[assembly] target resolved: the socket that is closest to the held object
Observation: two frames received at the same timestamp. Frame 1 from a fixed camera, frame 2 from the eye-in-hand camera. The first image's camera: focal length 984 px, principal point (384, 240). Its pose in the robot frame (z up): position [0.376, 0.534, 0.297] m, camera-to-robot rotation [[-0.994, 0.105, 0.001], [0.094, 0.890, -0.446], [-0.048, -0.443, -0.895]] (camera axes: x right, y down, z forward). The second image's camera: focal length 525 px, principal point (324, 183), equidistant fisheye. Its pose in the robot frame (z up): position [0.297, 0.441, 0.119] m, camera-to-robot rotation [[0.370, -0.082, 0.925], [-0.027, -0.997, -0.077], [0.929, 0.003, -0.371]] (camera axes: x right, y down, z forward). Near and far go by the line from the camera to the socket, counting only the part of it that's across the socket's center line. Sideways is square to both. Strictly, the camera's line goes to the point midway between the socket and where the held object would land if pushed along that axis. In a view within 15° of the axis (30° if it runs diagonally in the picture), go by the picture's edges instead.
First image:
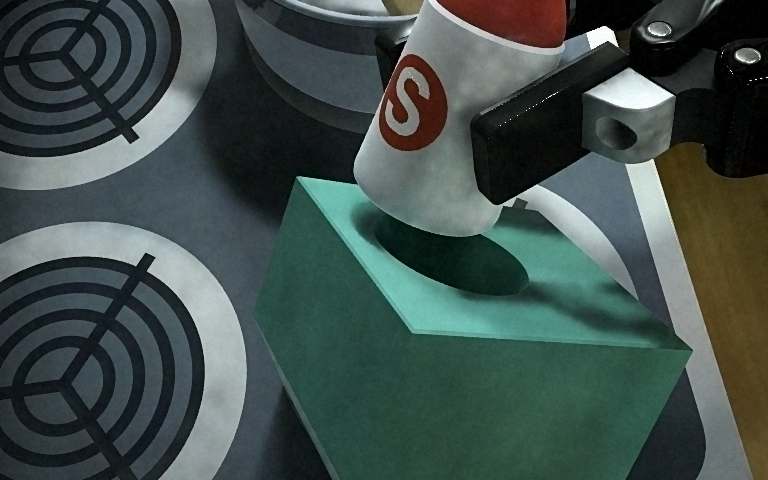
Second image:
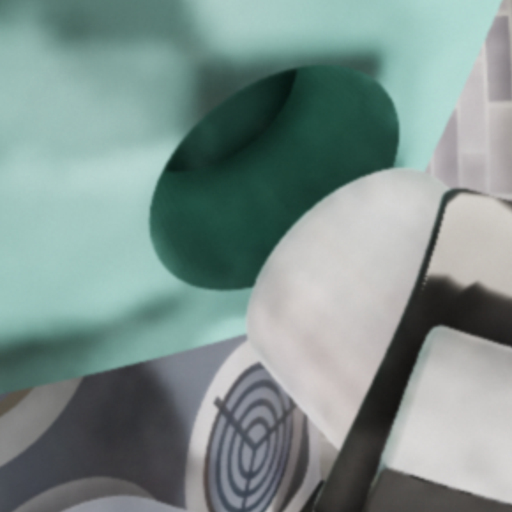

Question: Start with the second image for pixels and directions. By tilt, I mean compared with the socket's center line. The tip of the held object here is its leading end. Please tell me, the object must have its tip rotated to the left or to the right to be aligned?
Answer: To the right.

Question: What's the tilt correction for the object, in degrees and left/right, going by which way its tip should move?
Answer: 6° right

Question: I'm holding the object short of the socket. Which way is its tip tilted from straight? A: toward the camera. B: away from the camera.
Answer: B

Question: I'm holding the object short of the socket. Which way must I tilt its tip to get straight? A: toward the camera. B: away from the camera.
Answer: A

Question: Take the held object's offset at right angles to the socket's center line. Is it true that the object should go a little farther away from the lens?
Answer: No
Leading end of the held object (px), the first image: (423, 196)
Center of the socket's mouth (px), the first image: (451, 251)
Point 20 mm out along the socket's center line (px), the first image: (481, 175)
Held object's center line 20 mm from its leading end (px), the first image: (454, 122)
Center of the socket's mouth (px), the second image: (285, 192)
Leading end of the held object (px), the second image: (348, 269)
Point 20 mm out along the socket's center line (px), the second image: (368, 298)
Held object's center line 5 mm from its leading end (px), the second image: (370, 291)
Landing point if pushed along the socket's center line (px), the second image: (314, 226)
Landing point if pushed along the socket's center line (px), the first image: (410, 232)
